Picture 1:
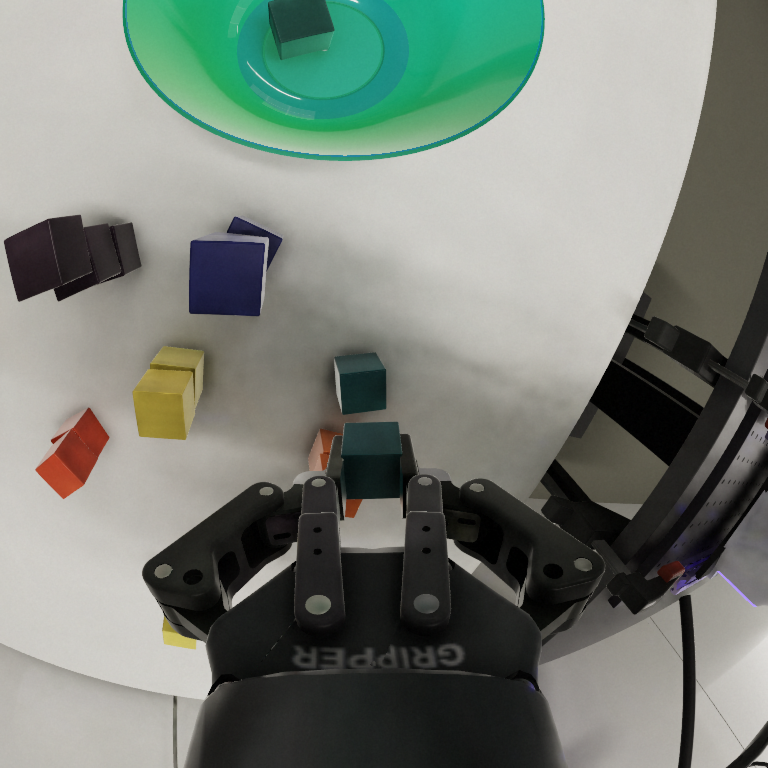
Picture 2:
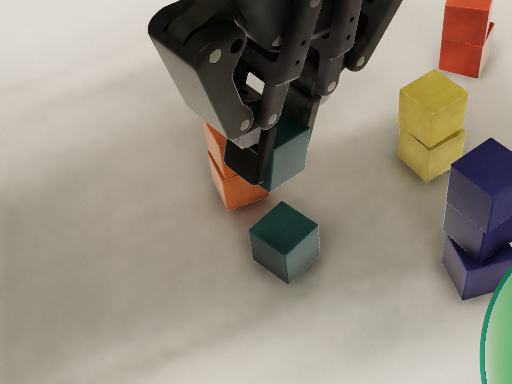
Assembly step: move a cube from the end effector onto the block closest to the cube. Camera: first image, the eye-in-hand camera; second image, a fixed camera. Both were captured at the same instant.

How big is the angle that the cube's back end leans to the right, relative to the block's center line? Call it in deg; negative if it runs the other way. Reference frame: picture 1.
-11.3

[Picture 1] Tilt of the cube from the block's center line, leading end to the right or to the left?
Right

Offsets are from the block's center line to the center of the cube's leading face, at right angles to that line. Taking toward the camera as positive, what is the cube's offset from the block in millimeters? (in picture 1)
-8.2 mm

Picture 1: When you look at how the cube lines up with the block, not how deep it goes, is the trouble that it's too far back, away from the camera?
Yes

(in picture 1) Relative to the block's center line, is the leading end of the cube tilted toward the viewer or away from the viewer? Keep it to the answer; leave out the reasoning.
Away

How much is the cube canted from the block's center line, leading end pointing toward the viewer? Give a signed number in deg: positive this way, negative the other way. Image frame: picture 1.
-4.1

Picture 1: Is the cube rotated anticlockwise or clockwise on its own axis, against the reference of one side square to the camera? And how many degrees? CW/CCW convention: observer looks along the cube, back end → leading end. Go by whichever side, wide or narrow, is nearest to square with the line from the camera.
Anticlockwise, 1.4°
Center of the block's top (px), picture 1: (364, 392)
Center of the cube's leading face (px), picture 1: (372, 443)
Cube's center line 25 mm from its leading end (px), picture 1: (372, 477)
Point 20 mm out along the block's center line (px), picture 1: (371, 411)
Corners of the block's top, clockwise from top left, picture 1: (339, 374), (386, 368), (387, 410), (342, 415)
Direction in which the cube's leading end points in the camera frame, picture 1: [-0.03, -0.45, 0.89]
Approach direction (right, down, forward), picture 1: [-0.24, -0.44, 0.86]
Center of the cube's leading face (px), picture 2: (268, 168)
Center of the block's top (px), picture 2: (283, 226)
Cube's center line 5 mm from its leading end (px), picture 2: (268, 160)
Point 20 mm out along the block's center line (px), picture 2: (280, 201)
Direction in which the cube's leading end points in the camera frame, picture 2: [-0.06, 0.75, 0.65]
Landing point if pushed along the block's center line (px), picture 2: (273, 213)
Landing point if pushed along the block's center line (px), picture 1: (359, 408)

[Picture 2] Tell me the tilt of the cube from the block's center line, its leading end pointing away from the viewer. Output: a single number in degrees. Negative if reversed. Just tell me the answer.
-7.5

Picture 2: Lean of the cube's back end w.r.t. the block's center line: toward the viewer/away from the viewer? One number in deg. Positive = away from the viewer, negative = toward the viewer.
7.5

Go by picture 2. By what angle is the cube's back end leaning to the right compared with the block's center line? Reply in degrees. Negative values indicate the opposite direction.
9.4

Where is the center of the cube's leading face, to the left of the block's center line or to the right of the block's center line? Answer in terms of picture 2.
Left

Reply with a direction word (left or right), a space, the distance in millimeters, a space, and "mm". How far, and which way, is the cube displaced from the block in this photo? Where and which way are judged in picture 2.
left 3.9 mm
